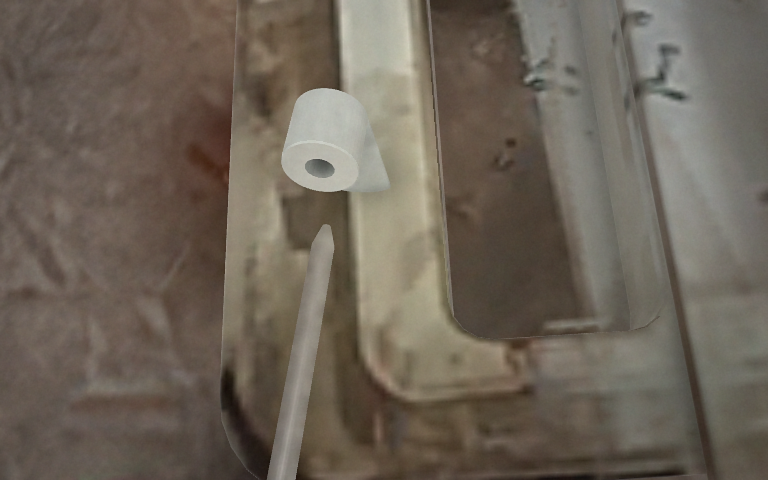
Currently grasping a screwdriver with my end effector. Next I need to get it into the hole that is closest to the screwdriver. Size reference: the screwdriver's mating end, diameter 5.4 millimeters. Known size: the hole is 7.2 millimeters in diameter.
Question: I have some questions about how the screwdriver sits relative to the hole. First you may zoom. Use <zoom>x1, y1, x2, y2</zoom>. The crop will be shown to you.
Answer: <zoom>190, 100, 470, 380</zoom>
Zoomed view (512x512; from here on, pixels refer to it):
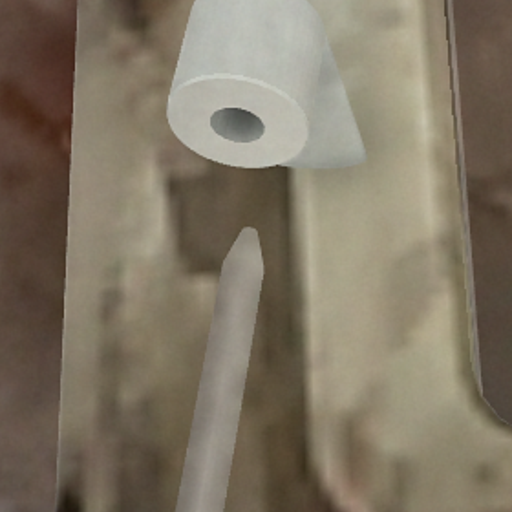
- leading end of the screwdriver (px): (250, 228)
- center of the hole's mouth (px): (237, 125)
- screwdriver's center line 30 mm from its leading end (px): (211, 442)
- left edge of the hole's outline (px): (209, 119)
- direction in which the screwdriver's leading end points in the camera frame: [0.10, -0.85, 0.52]
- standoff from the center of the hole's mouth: 10 mm
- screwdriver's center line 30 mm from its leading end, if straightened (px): (209, 441)
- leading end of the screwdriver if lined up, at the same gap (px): (223, 189)
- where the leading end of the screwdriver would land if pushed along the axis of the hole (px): (262, 166)
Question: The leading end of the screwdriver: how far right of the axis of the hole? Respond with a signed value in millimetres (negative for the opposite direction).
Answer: 4
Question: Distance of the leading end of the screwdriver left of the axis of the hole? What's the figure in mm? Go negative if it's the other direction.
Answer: -4
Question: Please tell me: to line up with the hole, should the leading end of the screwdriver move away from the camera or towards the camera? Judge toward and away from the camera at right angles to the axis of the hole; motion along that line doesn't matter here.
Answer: towards
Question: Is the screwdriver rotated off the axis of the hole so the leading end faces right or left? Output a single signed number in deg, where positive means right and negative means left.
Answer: 0
